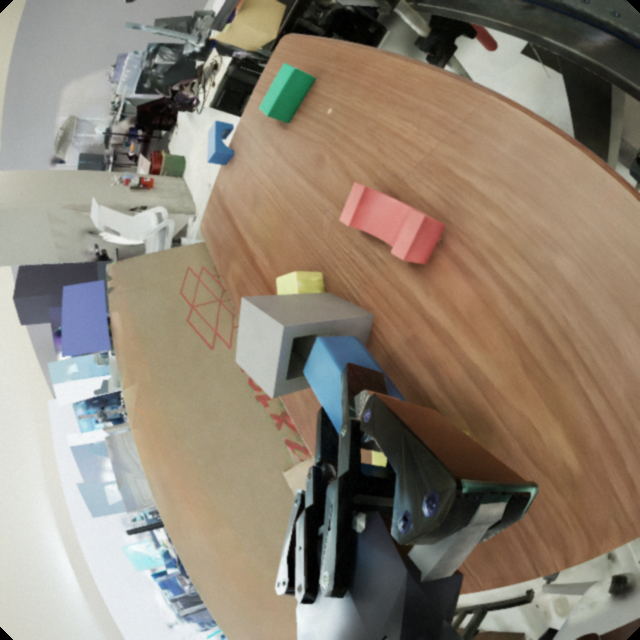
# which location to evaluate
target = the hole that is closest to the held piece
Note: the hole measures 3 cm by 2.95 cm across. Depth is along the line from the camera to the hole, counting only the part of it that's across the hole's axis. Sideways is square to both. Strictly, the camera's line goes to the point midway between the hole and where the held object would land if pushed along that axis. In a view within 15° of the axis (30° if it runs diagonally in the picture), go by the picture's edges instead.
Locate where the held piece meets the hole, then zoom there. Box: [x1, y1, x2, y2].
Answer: [250, 270, 370, 390]
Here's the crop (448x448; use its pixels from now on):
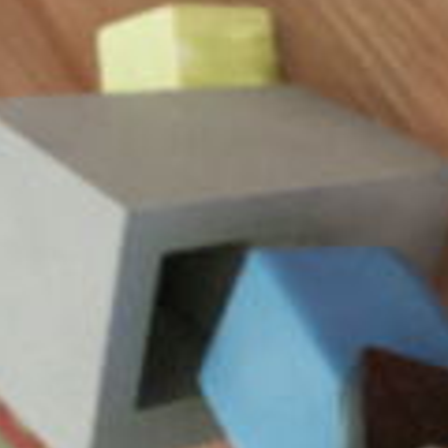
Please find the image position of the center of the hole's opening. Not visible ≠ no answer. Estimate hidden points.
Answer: (218, 320)
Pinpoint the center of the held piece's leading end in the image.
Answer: (296, 310)
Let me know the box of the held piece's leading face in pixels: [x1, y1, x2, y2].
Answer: [193, 241, 398, 378]
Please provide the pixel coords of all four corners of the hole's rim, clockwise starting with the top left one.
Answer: (161, 253), (299, 230), (267, 377), (134, 412)
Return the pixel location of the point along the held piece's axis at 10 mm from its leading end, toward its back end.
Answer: (323, 352)
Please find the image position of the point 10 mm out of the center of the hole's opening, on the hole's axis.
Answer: (256, 348)
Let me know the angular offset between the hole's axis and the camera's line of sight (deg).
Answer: 50.3
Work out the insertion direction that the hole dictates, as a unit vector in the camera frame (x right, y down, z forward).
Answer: [-0.65, -0.38, 0.66]
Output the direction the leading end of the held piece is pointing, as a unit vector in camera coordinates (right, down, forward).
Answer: [-0.42, -0.60, 0.68]
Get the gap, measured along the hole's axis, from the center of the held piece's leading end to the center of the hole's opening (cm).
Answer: 1.1
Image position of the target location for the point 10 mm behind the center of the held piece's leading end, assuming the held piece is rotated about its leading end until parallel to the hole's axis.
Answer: (338, 338)
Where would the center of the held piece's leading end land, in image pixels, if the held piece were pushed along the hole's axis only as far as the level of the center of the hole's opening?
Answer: (251, 280)
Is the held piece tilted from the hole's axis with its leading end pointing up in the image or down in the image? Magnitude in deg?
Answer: 18.2° up
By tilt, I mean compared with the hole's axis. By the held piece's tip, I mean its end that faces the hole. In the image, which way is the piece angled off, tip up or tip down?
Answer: Tip up
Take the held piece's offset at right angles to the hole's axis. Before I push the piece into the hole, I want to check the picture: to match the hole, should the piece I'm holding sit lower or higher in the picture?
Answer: lower
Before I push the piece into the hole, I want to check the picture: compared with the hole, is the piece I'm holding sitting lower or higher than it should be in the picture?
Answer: higher
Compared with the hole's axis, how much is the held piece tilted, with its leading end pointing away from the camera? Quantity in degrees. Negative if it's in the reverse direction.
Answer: 1.8
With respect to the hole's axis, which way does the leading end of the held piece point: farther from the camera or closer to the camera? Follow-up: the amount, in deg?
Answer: 1.8° farther
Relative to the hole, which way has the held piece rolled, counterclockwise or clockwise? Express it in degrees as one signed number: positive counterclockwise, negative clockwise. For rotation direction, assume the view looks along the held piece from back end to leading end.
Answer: 0.1
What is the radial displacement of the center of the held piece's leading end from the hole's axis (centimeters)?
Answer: 0.9
